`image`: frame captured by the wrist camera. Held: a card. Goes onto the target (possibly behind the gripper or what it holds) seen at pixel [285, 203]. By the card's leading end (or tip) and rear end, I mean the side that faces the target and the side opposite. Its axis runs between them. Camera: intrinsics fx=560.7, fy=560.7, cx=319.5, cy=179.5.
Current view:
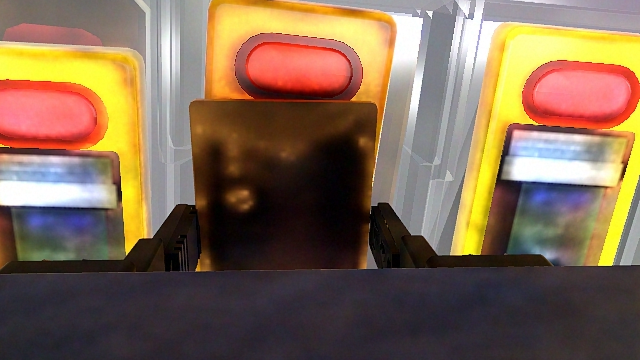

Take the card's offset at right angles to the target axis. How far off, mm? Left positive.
1 mm

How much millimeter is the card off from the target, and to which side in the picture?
1 mm to the left

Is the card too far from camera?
Yes

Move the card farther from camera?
No

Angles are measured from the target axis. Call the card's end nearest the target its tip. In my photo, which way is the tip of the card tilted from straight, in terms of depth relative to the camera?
Toward the camera

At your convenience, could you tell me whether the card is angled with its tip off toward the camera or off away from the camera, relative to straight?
Toward

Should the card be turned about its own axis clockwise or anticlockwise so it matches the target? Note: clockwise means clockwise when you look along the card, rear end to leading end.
Clockwise

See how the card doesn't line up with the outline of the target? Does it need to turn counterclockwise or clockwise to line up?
clockwise

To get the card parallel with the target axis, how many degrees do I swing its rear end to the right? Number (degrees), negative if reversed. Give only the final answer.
1
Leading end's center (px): [283, 230]
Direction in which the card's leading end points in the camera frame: [-0.06, -0.40, 0.91]

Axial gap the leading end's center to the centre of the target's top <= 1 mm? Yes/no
No
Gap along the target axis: 11 mm
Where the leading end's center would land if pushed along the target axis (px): [283, 217]
